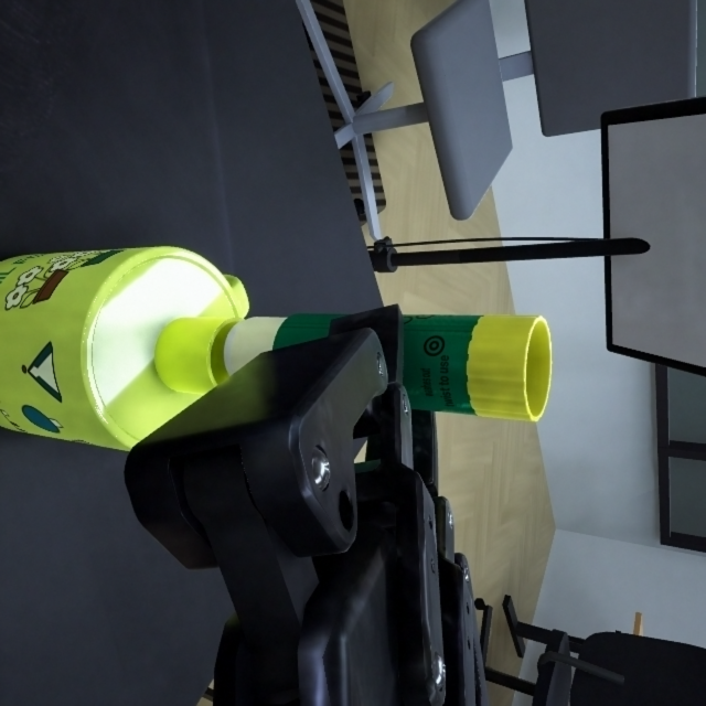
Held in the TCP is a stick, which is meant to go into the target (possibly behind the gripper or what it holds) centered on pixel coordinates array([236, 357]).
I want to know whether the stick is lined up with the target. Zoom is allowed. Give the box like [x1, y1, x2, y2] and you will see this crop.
[150, 140, 490, 480]
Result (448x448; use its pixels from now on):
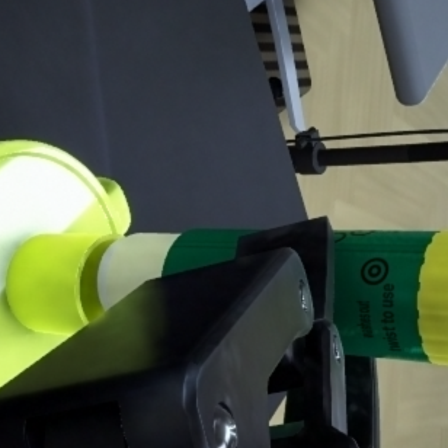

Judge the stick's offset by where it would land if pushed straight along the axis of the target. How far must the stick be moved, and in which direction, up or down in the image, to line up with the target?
2.2 mm down

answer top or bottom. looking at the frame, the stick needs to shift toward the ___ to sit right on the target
bottom

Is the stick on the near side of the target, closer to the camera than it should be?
No

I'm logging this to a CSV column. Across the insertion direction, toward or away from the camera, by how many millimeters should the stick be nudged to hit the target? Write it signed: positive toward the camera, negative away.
1.6
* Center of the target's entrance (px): (114, 287)
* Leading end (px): (126, 280)
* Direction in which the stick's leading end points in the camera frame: [-0.85, -0.04, 0.52]
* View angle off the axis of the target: 47°
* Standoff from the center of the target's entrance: 2.9 mm
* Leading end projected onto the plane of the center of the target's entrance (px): (118, 279)
